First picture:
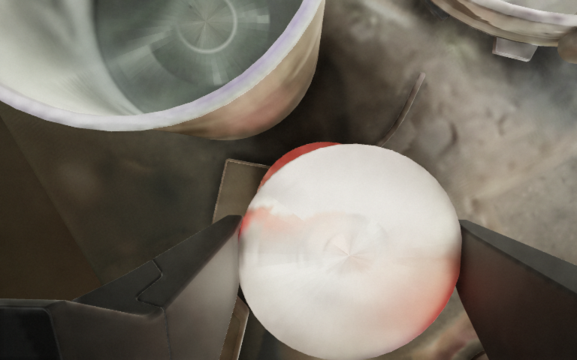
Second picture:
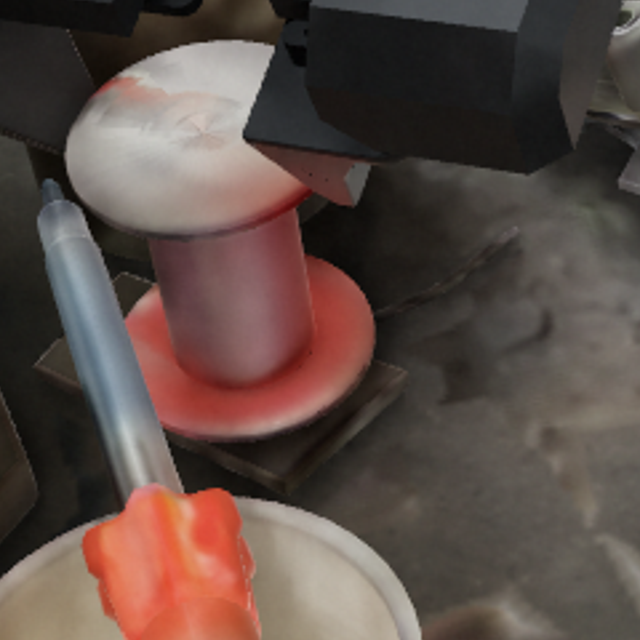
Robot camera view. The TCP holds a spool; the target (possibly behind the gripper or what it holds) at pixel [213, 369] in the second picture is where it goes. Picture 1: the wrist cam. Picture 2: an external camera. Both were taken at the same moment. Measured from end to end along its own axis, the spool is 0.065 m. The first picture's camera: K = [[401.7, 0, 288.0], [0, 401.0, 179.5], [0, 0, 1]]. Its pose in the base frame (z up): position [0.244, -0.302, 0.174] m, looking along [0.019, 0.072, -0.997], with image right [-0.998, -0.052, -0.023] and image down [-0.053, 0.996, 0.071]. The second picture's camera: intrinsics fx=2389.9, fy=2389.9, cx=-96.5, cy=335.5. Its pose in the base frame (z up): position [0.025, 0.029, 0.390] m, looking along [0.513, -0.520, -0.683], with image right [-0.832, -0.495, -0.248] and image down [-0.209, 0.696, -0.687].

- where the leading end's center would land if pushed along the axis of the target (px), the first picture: (322, 207)
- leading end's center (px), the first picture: (322, 209)
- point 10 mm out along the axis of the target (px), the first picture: (305, 219)
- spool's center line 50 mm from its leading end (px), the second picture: (210, 186)

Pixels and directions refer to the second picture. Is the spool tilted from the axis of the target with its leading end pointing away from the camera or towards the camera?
away

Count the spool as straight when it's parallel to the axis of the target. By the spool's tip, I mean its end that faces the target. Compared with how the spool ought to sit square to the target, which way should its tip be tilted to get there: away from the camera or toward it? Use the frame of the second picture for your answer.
Toward it

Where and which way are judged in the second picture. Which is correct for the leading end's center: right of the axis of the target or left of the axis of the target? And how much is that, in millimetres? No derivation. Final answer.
right, 7.9 mm

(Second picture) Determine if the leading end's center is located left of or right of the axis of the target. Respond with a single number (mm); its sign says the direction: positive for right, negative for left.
7.9
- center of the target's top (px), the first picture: (305, 215)
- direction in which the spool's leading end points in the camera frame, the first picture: [0.00, -0.10, 0.99]
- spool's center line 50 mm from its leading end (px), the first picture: (338, 240)
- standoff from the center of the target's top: 5.4 mm
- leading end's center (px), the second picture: (245, 347)
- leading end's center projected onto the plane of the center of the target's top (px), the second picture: (248, 363)

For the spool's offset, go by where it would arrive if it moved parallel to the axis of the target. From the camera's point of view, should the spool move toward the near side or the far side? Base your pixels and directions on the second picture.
Toward the far side.

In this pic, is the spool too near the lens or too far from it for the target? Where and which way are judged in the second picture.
Too near
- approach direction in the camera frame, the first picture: [0.02, -0.07, 1.00]
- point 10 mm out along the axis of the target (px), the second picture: (205, 338)

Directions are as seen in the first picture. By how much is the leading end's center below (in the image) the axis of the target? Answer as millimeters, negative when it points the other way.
-3.5

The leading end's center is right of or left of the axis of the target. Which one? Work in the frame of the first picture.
right

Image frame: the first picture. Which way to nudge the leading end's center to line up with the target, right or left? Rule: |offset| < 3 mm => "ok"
left
